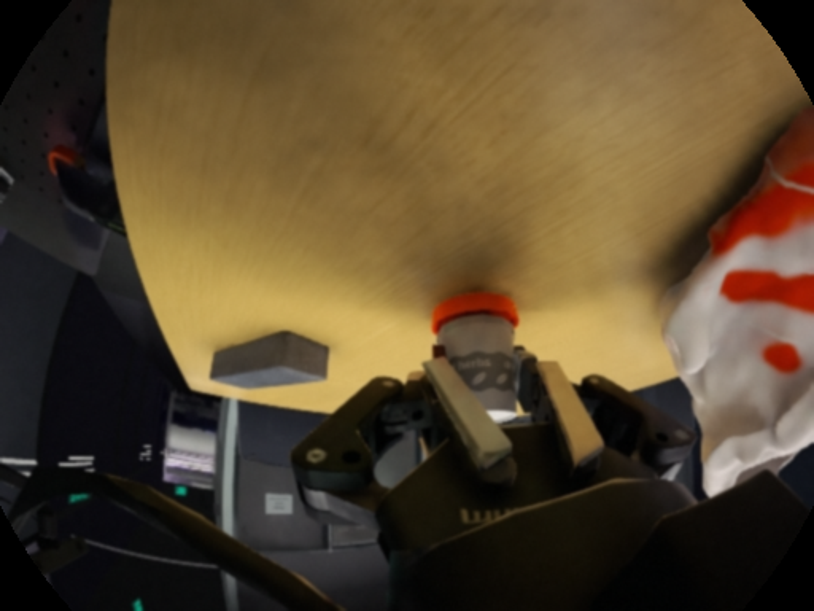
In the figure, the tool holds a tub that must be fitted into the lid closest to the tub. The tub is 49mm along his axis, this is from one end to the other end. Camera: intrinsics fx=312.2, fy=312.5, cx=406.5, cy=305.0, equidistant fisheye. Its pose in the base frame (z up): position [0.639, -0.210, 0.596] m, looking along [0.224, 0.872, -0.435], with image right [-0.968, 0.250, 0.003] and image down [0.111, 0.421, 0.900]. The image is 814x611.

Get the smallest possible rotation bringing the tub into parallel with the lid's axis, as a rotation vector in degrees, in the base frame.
[-7, 0, 0]
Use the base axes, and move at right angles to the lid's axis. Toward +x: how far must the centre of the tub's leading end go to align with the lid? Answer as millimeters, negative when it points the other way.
0
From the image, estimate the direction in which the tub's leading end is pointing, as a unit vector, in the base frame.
[0.01, 0.12, -0.99]
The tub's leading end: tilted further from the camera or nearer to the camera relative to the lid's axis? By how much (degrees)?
7° further
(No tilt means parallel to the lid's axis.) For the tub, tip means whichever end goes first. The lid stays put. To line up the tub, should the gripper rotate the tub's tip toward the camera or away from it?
Rotate the tip 7° toward the camera.
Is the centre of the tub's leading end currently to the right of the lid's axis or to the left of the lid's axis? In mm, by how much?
0 mm
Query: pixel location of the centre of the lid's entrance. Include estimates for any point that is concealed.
(475, 327)
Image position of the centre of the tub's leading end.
(475, 334)
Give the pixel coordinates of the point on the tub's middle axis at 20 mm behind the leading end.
(478, 366)
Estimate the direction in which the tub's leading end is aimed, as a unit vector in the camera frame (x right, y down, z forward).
[0.02, -0.84, 0.54]
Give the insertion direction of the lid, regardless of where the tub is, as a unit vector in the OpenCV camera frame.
[0.00, -0.90, 0.44]
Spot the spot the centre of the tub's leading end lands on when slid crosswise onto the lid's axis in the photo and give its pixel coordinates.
(476, 334)
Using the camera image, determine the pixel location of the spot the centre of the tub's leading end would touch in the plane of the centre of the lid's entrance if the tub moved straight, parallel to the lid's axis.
(475, 327)
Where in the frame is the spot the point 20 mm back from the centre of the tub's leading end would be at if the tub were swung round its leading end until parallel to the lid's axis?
(478, 368)
